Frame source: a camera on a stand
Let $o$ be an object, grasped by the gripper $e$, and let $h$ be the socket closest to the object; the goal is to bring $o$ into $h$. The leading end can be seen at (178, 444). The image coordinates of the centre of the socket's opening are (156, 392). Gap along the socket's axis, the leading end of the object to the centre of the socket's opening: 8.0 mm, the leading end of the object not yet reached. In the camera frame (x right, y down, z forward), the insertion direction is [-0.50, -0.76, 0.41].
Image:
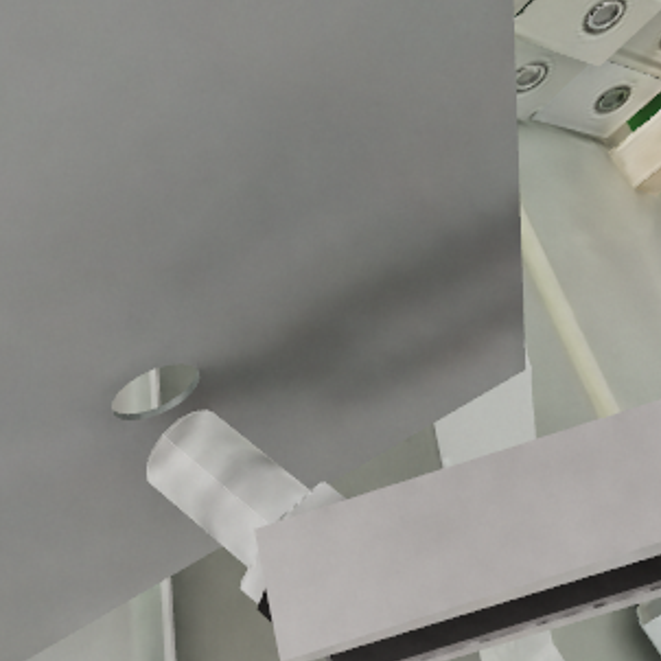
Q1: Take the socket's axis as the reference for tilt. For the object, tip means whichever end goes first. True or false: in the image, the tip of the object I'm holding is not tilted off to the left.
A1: False

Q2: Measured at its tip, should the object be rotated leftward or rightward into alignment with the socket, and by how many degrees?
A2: Rightward, 21°

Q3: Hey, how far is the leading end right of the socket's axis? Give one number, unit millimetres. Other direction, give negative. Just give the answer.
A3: -0.3

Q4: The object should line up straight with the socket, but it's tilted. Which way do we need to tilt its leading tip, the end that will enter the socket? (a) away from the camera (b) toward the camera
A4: b

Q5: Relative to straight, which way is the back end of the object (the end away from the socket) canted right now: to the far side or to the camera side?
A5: Camera side

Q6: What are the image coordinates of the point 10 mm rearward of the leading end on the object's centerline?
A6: (237, 493)

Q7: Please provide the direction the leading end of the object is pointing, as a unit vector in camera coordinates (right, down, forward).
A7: [-0.78, -0.53, 0.34]

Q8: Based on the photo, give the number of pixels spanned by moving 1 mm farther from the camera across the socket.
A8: 3.8

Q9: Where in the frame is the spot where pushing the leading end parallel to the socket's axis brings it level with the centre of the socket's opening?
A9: (153, 392)
